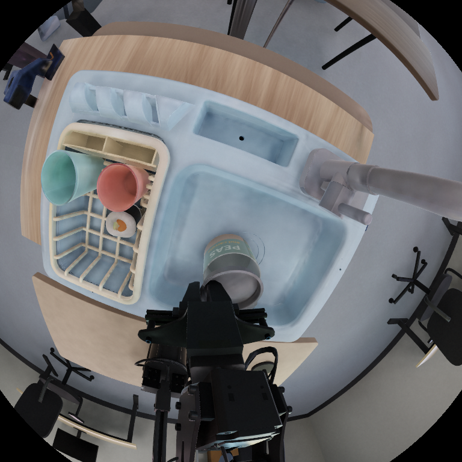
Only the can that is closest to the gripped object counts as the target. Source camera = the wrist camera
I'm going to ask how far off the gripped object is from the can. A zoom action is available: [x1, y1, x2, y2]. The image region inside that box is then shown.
[170, 250, 270, 350]
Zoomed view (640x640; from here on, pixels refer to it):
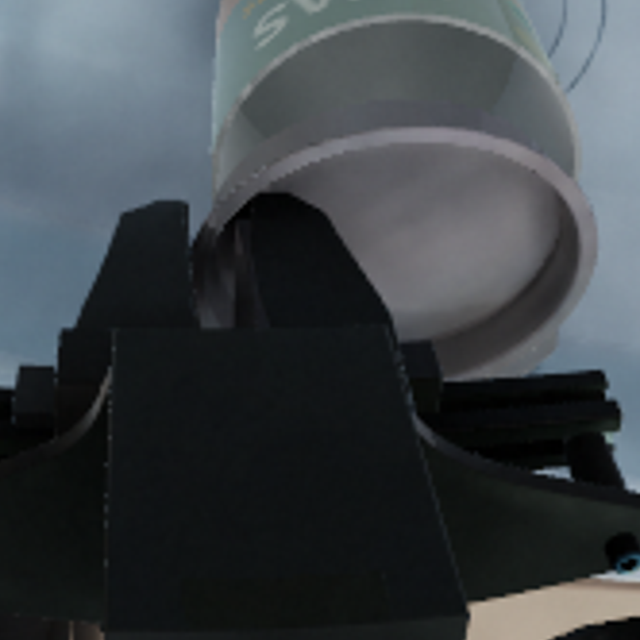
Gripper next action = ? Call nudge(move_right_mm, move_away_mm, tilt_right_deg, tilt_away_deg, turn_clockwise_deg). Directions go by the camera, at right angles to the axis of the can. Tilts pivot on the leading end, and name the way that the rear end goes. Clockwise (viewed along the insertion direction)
nudge(3.4, -5.3, 0, -11, 0)
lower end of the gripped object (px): (387, 233)
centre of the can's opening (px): (398, 181)
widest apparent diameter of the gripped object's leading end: 358 px
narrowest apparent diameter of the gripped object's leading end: 241 px
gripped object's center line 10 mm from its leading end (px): (395, 278)
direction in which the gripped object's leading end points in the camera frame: [-0.13, -0.51, 0.85]
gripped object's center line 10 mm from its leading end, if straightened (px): (393, 269)
